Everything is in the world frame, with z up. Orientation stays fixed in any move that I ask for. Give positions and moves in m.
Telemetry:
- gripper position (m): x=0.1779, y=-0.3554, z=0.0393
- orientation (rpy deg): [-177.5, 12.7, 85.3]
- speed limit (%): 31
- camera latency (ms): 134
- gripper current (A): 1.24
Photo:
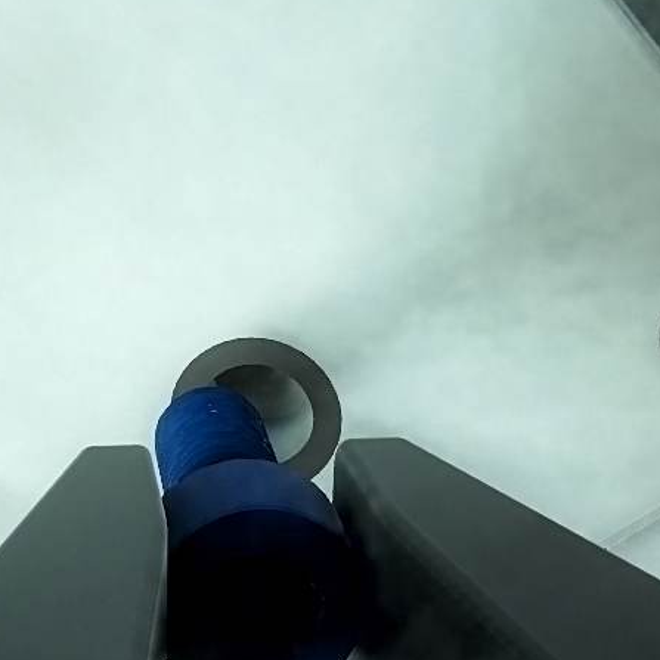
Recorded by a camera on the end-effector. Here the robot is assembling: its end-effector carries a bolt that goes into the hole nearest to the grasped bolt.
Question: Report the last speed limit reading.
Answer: 31%
